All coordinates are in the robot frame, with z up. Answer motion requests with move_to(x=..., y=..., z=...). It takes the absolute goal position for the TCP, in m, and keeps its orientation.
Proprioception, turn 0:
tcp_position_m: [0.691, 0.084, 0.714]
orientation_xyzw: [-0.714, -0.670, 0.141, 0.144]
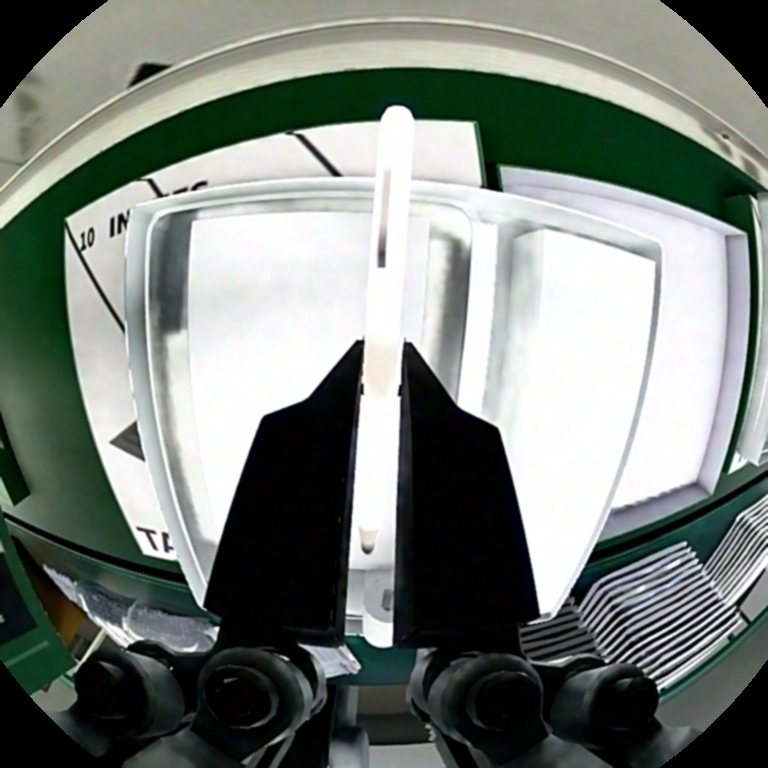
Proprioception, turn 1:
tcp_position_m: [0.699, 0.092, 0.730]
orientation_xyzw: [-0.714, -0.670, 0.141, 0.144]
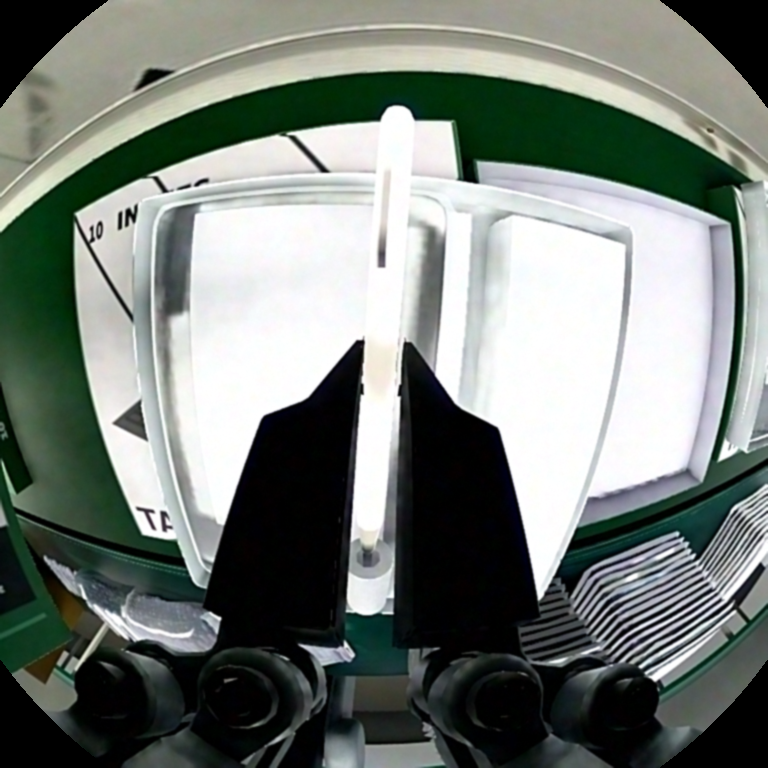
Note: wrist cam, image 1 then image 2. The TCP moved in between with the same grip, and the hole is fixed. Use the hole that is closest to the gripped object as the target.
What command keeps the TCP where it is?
move_to(x=0.699, y=0.092, z=0.730)
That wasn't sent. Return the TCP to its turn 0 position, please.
move_to(x=0.691, y=0.084, z=0.714)
